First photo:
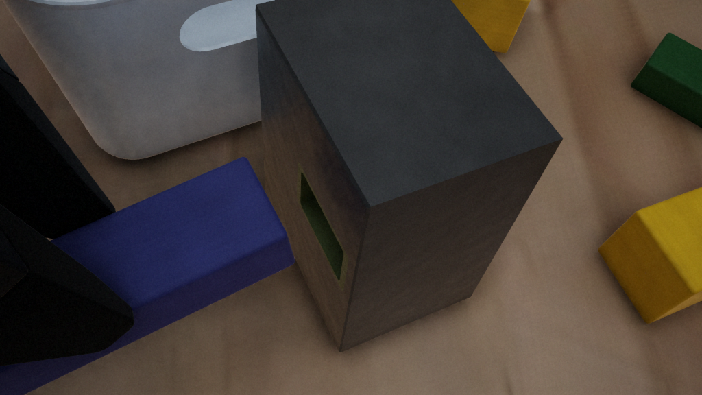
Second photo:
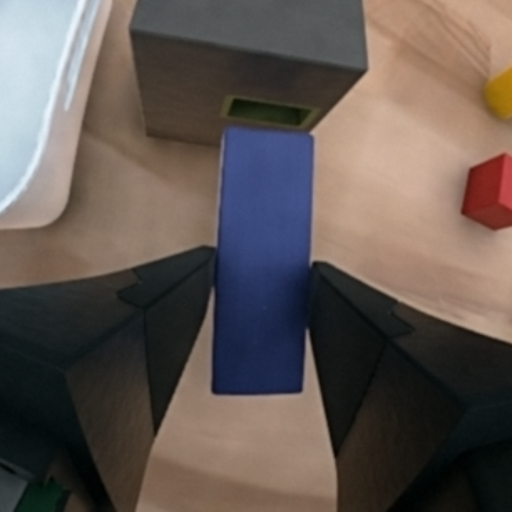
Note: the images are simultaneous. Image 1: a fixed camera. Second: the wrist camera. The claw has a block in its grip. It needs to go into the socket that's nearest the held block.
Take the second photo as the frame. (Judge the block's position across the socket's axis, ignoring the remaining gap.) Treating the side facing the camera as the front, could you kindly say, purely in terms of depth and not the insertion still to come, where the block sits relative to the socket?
In front of it
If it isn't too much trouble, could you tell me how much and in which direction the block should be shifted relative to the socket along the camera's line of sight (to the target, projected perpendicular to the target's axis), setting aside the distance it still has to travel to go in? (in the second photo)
12.1 mm away from the camera
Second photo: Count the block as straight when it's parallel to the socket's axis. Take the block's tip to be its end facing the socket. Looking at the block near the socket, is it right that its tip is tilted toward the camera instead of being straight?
Yes
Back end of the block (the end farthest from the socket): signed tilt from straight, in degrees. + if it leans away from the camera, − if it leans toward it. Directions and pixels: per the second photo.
8.3°
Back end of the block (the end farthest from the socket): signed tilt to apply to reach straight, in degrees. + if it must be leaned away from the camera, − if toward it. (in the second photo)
-8.3°
